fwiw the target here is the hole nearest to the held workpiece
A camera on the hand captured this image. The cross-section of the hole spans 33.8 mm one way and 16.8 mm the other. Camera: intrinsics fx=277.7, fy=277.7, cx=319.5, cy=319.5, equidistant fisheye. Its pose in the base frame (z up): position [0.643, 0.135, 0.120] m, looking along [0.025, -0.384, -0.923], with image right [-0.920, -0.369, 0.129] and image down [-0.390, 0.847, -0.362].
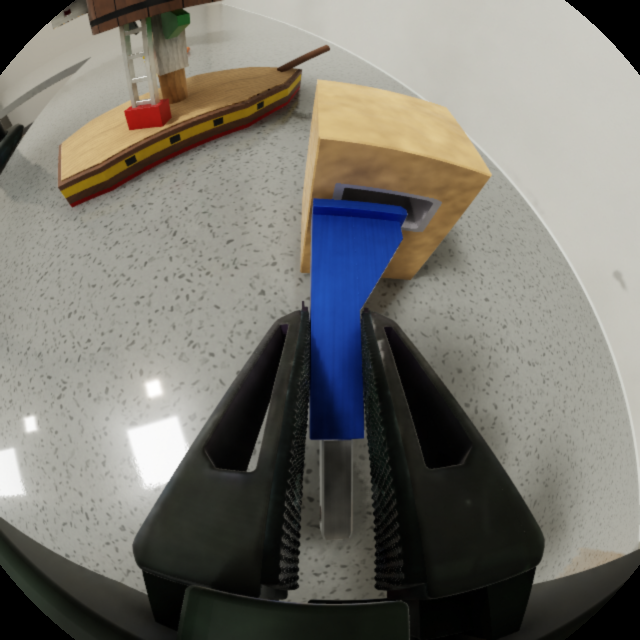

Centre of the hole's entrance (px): [384, 209]
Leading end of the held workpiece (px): [357, 216]
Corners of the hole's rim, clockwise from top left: [344, 187], [434, 201], [416, 229], [336, 219]
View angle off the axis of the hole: 47°
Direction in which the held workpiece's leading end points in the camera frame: [0.00, -0.94, 0.35]
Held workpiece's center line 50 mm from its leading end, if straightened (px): [370, 351]
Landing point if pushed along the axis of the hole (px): [356, 211]

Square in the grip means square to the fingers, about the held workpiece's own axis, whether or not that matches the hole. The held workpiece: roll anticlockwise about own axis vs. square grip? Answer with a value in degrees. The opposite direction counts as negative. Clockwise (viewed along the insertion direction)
-7

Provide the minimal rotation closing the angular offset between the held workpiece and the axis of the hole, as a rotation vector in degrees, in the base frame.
[1, 0, 1]

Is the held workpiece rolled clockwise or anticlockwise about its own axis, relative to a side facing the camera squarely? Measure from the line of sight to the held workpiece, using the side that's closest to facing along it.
Clockwise

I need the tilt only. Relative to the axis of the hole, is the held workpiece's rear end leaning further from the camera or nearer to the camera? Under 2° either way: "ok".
ok

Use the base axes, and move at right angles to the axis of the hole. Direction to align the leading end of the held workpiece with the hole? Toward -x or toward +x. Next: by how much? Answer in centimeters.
-x, 0.93 cm

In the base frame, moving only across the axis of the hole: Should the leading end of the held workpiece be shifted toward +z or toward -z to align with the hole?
+z

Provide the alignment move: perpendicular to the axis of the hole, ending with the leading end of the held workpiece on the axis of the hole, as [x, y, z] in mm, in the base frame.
[-9.3, -3.9, 2.8]

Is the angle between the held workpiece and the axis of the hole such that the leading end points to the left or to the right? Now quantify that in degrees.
Right, 1°

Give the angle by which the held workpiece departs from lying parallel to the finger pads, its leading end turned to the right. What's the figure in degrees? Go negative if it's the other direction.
0

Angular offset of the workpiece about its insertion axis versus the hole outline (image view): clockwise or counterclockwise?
counterclockwise

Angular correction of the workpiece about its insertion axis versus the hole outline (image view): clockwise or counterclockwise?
clockwise

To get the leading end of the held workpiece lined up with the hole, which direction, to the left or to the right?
Right
